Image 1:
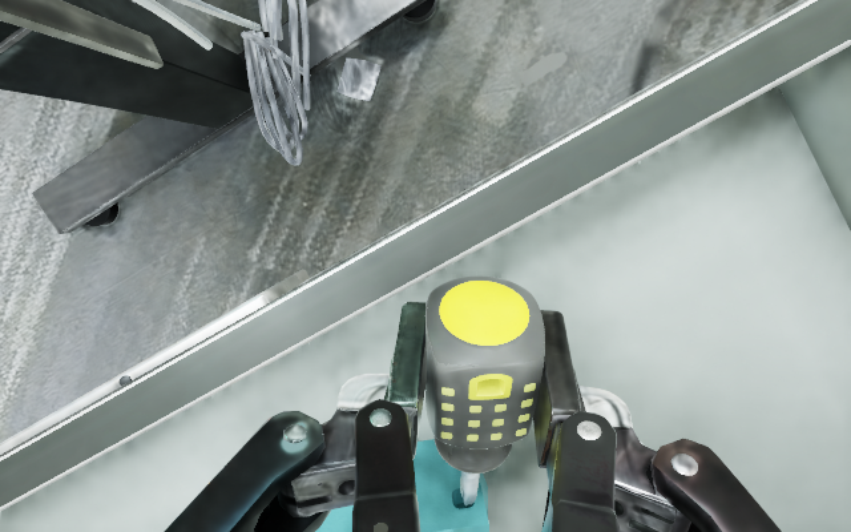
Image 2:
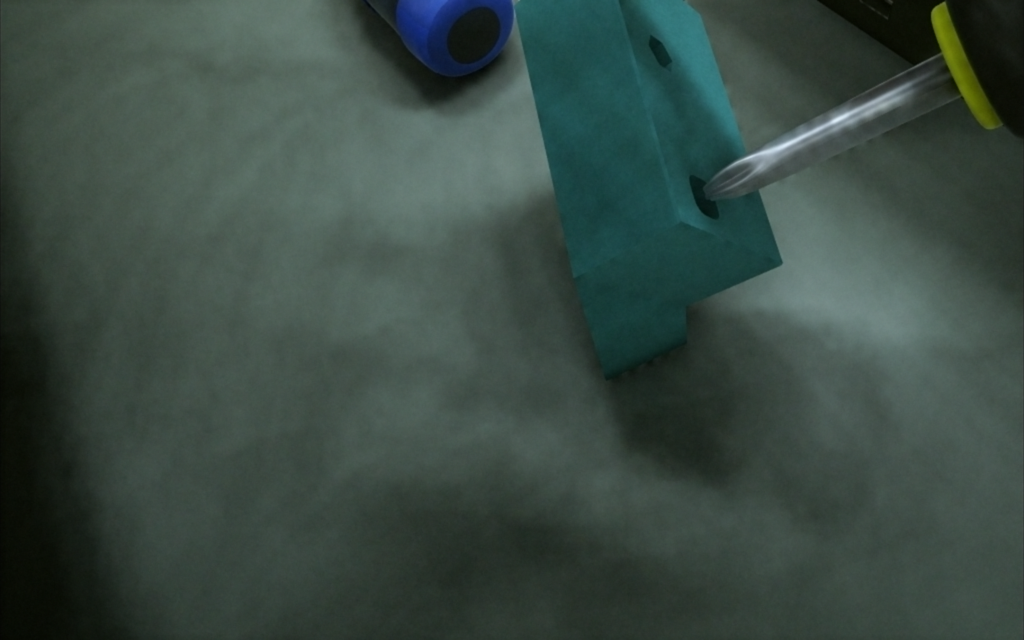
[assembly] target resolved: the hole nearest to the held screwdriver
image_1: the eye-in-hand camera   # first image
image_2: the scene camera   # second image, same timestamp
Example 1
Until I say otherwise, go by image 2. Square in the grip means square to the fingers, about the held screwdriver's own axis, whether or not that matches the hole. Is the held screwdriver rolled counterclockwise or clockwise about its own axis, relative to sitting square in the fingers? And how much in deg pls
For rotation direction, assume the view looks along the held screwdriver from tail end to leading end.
Counterclockwise, 17°
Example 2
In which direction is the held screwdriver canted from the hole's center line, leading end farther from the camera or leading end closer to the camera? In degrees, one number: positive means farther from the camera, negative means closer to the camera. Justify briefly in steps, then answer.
If it were straight, the held screwdriver would be seen about 69° from end-on
It's seen about 66° from end-on
Its tail end leans 69 - 66 = 3° closer to the camera, so its leading end points farther from the camera
Final answer: 3
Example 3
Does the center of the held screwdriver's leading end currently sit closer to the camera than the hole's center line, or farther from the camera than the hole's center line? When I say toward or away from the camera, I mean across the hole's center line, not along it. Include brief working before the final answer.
Image 2: leading end at (707, 194), hole at (704, 197)
Image 1: leading end at (467, 502), hole at (463, 498)
Let g be the gap along the axis, d the offset away from image 2's camera, and s the offset downward in image 2
s ≈ -0.2 mm
In image 2 it looks 0.7 mm out along the axis: 0.93 g + 0.36 d = 0.7
In image 1 it looks 1.6 mm across the axis (right is positive): -0.57 d + 0.82 s = 1.6
Solving: g = 2.0 mm, d = -3.1 mm
Final answer: Closer
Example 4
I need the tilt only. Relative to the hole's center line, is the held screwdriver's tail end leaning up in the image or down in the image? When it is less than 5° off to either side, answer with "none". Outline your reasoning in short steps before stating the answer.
Leading end at (707, 194)
30 mm back along its center line: (902, 97)
If it were straight, that would be at (900, 90)
The difference has a component of 7.2 px down in the image
At about 7.47 px/mm, that's 7.2 / 7.47 = 1.0 mm
Its tail end leans asin(1.0 / 30) = 2° that way, so its leading end points up in the image
Final answer: none
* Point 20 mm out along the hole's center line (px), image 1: (462, 468)
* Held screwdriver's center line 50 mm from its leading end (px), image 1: (474, 421)
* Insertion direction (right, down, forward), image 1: [0.06, 0.75, 0.66]
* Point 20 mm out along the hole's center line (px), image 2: (820, 134)
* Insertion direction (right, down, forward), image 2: [-0.69, 0.35, 0.63]
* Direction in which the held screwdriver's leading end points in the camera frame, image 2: [-0.68, 0.31, 0.67]
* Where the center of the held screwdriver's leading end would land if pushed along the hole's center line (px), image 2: (697, 199)
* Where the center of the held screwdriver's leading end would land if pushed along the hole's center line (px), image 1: (467, 504)
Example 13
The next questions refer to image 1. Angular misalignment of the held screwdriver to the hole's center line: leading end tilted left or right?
Left
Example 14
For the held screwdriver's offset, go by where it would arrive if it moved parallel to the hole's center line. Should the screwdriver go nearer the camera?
No
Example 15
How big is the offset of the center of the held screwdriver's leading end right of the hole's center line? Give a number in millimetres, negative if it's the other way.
1.6
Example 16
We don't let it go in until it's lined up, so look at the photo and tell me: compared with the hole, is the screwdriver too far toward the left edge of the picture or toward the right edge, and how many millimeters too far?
Toward the right edge, 1.6 mm
